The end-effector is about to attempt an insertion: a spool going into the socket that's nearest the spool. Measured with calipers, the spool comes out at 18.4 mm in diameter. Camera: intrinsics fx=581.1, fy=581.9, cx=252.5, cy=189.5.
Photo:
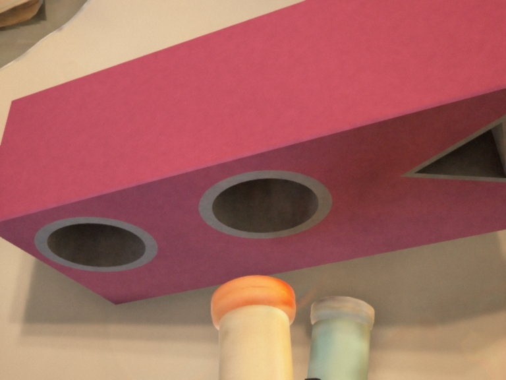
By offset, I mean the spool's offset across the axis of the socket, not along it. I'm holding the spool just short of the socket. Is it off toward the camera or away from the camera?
It's off away from the camera.
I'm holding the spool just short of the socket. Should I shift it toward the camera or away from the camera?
I should shift it toward the camera.
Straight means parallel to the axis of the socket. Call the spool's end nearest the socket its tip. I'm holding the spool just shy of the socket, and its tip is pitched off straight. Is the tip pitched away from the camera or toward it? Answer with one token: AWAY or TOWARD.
AWAY
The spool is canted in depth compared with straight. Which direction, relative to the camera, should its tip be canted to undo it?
Toward the camera
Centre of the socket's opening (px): (265, 207)
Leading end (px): (252, 296)
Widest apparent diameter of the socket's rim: 107 px
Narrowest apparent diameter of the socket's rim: 54 px
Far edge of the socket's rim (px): (265, 233)
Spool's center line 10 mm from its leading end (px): (254, 337)
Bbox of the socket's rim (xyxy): [212, 178, 318, 232]
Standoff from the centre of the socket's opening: 18.8 mm
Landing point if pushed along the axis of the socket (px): (250, 221)
